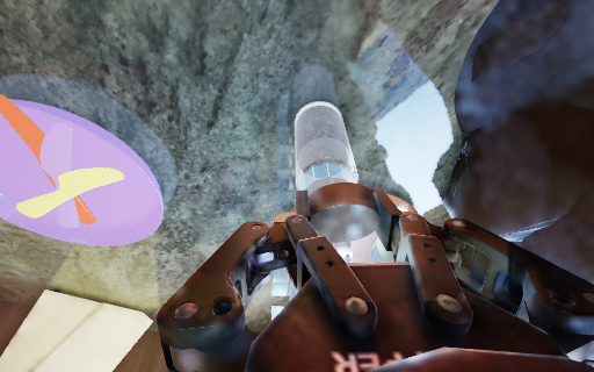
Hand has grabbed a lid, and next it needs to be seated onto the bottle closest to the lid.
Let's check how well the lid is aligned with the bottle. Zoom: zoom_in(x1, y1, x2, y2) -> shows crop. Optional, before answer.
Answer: zoom_in(250, 140, 400, 290)
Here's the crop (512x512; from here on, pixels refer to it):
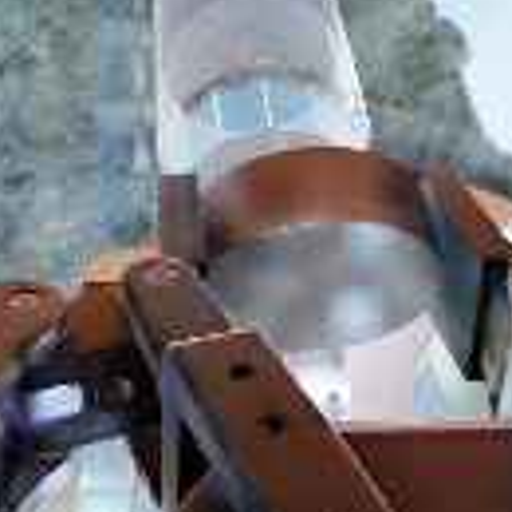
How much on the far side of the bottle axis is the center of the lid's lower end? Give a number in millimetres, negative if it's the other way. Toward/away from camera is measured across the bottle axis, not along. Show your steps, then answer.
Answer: Leading end at (306, 220), bottle at (269, 195)
Gap along the axis ≈ 9.2 mm
Pushed straight on, it lands at (299, 183)
Its miss has a component of 7.2 px nearer to the camera
Scale that way ≈ 3.66 px/mm
Offset = 7.2 / 3.66 = 2.0 mm
=> -2.0
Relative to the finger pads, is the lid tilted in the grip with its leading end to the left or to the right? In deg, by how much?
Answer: 0 degrees
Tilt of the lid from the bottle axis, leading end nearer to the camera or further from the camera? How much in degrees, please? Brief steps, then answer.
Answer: If it were straight, the lid would be seen about 49° from end-on
It's seen about 56° from end-on
Its back end leans 56 - 49 = 7° further from the camera, so its leading end points nearer to the camera
=> nearer, 7 degrees
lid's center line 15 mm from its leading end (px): (316, 293)
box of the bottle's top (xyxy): [173, 122, 367, 257]
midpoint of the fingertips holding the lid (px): (295, 220)
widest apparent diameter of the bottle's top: 194 px
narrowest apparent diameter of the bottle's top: 133 px
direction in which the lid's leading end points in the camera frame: [-0.02, -0.78, 0.63]
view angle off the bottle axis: 47 degrees
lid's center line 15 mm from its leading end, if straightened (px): (317, 287)
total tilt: 7 degrees
